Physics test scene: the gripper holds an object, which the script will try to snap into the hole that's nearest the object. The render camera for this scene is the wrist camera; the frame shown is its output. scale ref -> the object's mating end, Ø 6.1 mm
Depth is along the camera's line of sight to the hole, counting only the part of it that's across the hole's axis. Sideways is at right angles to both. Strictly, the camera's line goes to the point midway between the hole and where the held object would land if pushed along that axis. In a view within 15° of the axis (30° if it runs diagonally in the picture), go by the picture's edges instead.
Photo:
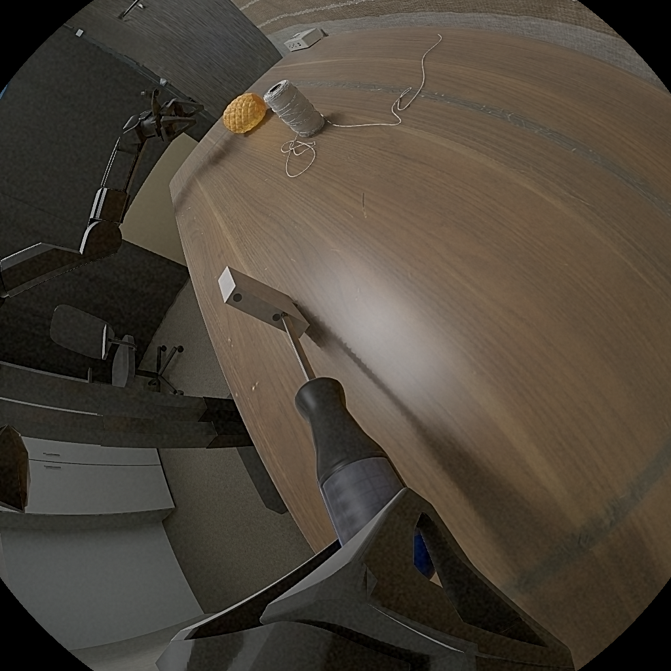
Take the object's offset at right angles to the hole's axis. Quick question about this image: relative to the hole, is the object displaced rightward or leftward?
It's displaced rightward.

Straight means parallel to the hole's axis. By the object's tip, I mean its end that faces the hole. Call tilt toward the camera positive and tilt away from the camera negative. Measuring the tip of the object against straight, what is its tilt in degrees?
-6°

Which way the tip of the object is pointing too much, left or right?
It points too much to the right.

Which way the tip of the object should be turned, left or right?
It should be turned to the left.
